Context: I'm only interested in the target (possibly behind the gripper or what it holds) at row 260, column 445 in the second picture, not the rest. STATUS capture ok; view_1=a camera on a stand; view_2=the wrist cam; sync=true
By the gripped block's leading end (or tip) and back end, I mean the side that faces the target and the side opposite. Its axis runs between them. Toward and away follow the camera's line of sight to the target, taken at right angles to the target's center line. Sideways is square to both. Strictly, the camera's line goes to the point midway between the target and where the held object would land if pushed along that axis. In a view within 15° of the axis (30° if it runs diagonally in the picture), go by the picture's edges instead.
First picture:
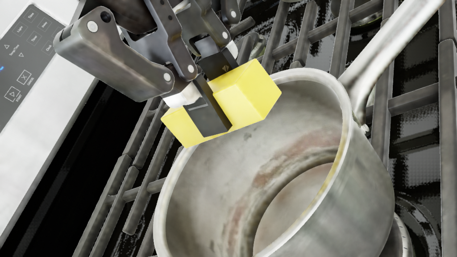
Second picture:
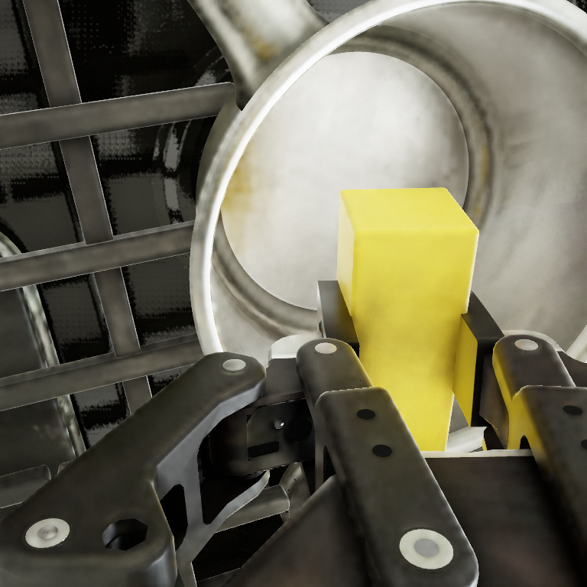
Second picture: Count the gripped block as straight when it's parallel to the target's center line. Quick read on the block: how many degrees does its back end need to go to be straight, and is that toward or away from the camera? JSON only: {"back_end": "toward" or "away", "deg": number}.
{"back_end": "away", "deg": 8}

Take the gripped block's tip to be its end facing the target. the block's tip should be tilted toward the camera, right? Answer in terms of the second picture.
yes

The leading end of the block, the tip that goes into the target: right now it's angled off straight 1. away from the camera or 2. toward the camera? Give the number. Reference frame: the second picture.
1

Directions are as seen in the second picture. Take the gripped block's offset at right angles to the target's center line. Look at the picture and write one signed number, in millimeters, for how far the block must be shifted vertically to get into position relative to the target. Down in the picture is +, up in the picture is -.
-24.5 mm

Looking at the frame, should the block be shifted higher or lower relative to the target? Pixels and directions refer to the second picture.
Higher

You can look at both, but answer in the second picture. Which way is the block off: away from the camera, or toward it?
toward

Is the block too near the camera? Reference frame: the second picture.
Yes

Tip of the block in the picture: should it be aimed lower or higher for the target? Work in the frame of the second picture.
lower

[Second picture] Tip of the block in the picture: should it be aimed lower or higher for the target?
lower

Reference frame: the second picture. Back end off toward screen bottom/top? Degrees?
Toward screen bottom, 11°
